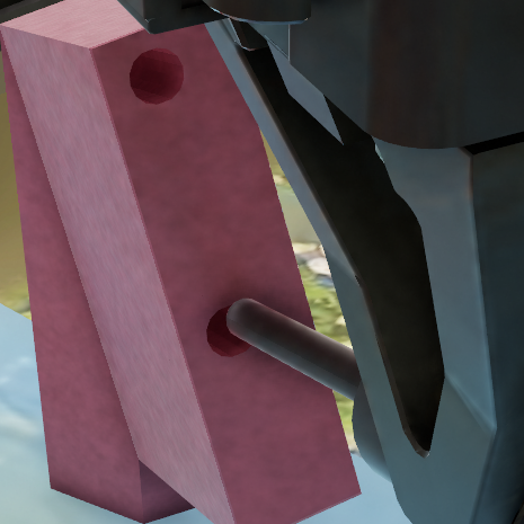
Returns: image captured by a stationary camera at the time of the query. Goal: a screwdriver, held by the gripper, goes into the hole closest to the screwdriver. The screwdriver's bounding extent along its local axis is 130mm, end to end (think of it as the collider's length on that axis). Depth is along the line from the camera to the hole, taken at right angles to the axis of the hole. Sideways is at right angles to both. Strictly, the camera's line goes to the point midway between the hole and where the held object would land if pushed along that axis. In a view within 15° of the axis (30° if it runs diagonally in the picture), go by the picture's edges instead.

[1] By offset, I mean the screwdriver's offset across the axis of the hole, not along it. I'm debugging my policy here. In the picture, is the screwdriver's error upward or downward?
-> Upward

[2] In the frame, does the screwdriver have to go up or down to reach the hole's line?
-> It has to go down in the frame.

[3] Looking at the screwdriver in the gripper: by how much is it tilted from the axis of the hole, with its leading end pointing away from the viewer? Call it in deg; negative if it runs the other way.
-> -1
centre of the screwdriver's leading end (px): (240, 315)
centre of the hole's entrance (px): (232, 330)
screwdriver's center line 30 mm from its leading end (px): (328, 364)
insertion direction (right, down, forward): [-0.31, -0.21, 0.92]
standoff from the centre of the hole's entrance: 1.9 mm
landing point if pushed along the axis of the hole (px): (236, 313)
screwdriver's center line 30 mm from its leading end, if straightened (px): (325, 362)
